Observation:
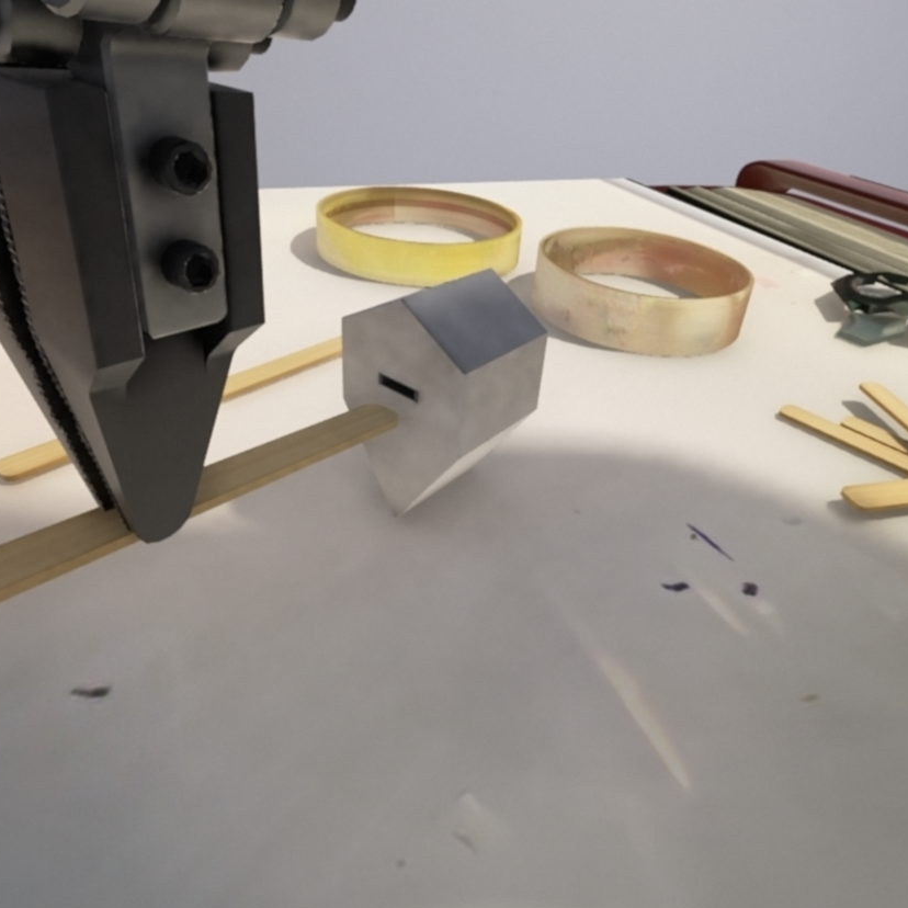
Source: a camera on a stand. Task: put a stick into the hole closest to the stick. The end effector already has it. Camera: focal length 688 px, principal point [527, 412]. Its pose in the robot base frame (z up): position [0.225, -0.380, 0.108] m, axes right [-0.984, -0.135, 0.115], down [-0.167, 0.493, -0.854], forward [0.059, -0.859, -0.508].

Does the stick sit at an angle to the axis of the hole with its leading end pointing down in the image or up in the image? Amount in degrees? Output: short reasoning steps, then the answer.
Leading end at [388, 412]
50 mm back along its center line: [141, 514]
If it were straight, that would be at [142, 537]
The difference has a component of 21.0 px up in the image
At about 7.0 px/mm, that's 21.0 / 7.0 = 3.0 mm
Its back end leans asin(3.0 / 50) = 3° that way, so its leading end points down in the image
Answer: down, 3 deg
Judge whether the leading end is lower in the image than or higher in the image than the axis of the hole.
lower
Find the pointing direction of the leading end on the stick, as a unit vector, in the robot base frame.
[-0.44, -0.89, -0.09]
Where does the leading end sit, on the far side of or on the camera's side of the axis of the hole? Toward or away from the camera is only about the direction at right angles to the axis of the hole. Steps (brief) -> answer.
Leading end at [388, 412], hole at [398, 387]
Gap along the axis ≈ 7.7 mm
Pushed straight in, it lands at [415, 398]
Its miss has a component of 10.2 px towards the camera
Scale that way ≈ 3.09 px/mm
Offset = 10.2 / 3.09 = 3.3 mm
Answer: camera's side
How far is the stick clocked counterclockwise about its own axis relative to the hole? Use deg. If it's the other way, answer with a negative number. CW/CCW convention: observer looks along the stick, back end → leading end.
2
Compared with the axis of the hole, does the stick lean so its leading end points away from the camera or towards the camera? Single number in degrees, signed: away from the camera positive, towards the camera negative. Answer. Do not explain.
4
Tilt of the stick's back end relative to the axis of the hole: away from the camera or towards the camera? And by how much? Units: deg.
towards, 4 deg
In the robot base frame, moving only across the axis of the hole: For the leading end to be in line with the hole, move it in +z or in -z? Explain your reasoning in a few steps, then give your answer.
Move down in the image ≈ -3.7 mm, along [-0.57, 0.29, -0.76]
Move away from the camera ≈ 3.3 mm, along [0.68, -0.35, -0.65]
z: -3.7 × -0.76 + 3.3 × -0.65 = 0.7 mm
Answer: +z
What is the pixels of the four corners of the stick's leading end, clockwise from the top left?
[374, 401], [404, 415], [403, 423], [373, 409]
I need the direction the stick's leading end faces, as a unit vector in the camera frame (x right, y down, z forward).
[0.54, -0.29, 0.79]
